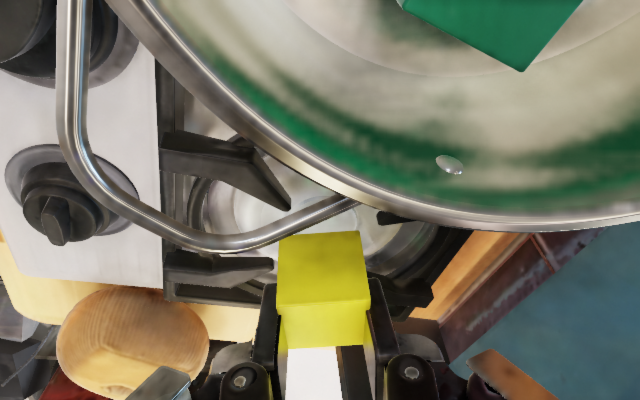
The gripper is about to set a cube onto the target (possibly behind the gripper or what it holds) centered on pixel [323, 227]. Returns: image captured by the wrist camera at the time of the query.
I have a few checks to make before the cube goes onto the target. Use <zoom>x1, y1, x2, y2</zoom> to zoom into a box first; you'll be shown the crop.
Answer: <zoom>200, 140, 430, 370</zoom>
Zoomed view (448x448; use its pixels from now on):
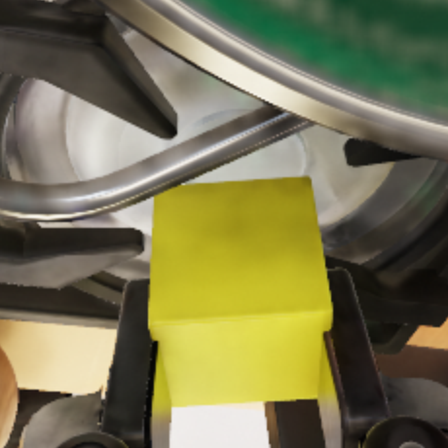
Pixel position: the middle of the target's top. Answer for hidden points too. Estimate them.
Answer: (240, 169)
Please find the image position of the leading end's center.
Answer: (235, 228)
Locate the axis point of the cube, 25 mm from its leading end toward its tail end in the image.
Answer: (242, 342)
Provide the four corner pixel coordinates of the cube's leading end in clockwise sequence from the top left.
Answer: (153, 184), (311, 173), (307, 266), (170, 275)
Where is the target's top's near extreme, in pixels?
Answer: (236, 122)
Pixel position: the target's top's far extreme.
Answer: (243, 212)
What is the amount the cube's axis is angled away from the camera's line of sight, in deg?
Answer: 52 degrees
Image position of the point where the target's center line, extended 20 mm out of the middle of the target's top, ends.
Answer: (246, 240)
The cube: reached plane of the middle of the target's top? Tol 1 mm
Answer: No
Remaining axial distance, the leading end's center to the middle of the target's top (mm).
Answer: 22.2 mm
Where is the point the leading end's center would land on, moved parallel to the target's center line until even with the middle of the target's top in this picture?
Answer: (229, 149)
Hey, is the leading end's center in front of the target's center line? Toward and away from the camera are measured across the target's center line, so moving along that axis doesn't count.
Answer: Yes
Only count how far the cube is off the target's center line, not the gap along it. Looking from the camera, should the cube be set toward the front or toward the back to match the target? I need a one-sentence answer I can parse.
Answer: It should be set toward the back.
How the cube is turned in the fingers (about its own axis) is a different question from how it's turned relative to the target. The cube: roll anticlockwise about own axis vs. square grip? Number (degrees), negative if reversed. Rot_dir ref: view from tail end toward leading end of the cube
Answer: 1
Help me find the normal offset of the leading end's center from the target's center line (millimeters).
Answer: 7.2 mm
